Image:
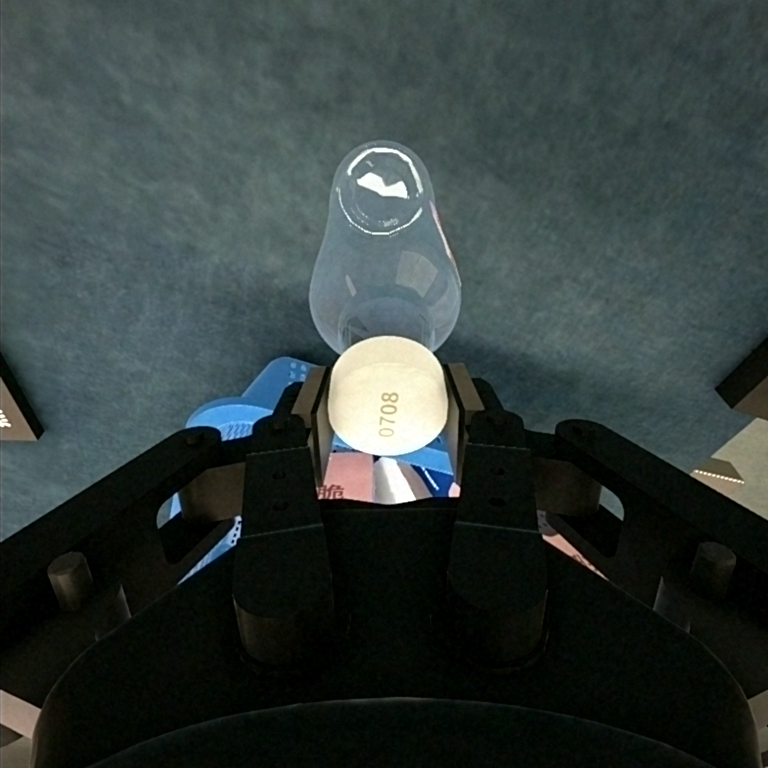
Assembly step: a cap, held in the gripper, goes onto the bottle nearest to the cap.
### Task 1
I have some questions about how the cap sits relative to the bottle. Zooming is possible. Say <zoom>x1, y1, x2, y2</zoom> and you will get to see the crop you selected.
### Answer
<zoom>270, 280, 470, 480</zoom>
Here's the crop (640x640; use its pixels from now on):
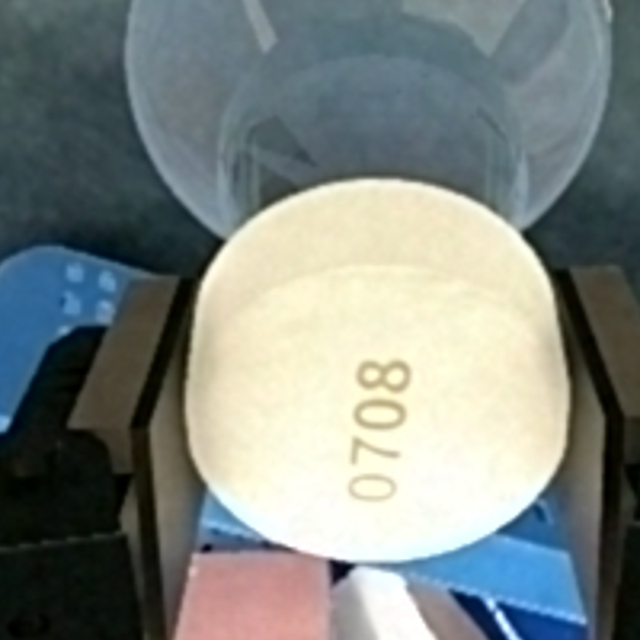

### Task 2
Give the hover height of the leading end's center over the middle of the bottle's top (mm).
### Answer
11.9

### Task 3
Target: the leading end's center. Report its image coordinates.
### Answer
x=375, y=323

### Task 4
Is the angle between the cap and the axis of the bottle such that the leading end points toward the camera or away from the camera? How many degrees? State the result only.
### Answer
0 degrees

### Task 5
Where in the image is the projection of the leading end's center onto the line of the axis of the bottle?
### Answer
x=376, y=304

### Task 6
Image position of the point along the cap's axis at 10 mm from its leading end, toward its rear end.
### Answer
x=377, y=388

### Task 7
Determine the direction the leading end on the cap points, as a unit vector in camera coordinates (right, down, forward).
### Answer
[-0.01, -0.62, 0.78]

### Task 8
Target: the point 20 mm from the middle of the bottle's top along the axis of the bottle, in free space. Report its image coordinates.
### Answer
x=378, y=356

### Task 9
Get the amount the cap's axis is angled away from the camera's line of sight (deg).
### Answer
38

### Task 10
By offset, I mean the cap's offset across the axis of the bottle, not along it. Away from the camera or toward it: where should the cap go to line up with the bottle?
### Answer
Toward it

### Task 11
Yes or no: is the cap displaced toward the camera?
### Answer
No

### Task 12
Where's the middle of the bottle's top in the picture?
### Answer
x=374, y=235
